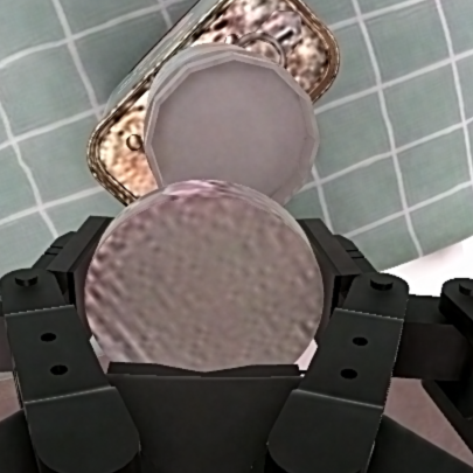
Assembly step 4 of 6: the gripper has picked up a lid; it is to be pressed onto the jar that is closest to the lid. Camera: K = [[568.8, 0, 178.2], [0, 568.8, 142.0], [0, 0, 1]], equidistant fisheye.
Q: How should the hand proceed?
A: Swing the lid's back end 6 degrees to the right and 3 degrees away from the viewer, pivoting on its leading end. Shift the lid 20 mm to the right and 22 mm toward the viewer. Then push it straight on.
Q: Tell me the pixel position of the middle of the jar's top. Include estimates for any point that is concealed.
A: (234, 143)
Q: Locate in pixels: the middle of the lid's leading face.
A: (204, 286)
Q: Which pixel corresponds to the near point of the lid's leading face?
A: (165, 184)
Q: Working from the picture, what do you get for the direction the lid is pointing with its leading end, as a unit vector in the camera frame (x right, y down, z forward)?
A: [0.04, -0.25, 0.97]
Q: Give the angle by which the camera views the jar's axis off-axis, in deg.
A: 18 degrees
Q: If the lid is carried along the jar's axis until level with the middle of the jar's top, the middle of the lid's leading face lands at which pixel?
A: (193, 236)
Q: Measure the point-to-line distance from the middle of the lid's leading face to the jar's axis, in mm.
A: 30 mm
